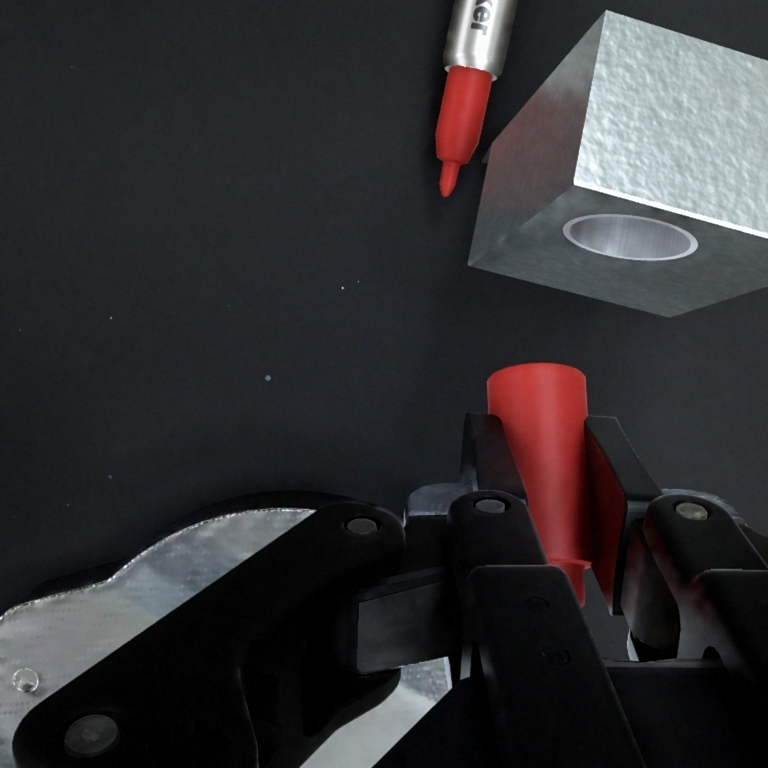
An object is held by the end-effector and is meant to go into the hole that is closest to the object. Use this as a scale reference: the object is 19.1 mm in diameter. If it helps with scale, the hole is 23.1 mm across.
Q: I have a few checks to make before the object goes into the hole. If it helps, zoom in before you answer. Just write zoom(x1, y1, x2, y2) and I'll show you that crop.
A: zoom(308, 160, 768, 620)
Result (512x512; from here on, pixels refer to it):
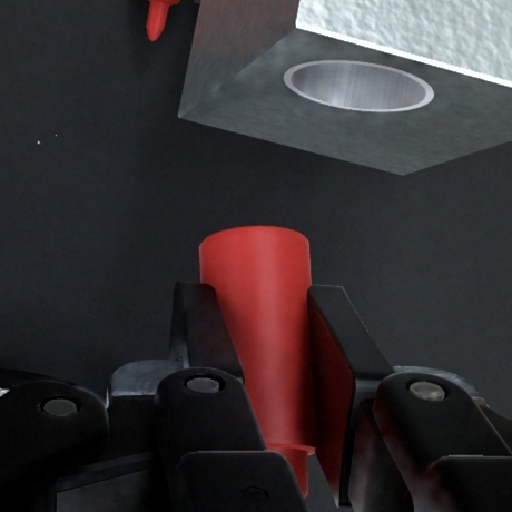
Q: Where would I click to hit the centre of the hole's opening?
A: x=357, y=87
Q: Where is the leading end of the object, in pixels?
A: x=253, y=244
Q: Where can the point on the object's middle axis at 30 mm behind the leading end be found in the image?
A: x=261, y=412
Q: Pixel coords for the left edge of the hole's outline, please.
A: x=290, y=78
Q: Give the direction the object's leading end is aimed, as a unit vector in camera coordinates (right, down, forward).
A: [0.02, -0.94, 0.33]
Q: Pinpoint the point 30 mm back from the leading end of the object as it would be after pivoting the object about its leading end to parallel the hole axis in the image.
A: x=222, y=411
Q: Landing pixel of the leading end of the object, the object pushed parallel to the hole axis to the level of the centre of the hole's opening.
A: x=283, y=84
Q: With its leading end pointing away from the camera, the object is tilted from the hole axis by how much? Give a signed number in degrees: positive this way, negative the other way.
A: +10
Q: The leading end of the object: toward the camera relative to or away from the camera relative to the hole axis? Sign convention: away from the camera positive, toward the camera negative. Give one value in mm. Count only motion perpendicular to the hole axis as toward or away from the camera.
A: +3.7
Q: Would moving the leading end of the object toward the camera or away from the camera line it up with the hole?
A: toward
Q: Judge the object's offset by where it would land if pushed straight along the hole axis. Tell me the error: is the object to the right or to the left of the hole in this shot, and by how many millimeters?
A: To the left, 12.7 millimeters
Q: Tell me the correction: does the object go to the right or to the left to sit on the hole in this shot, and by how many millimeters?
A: To the right, 12.7 millimeters
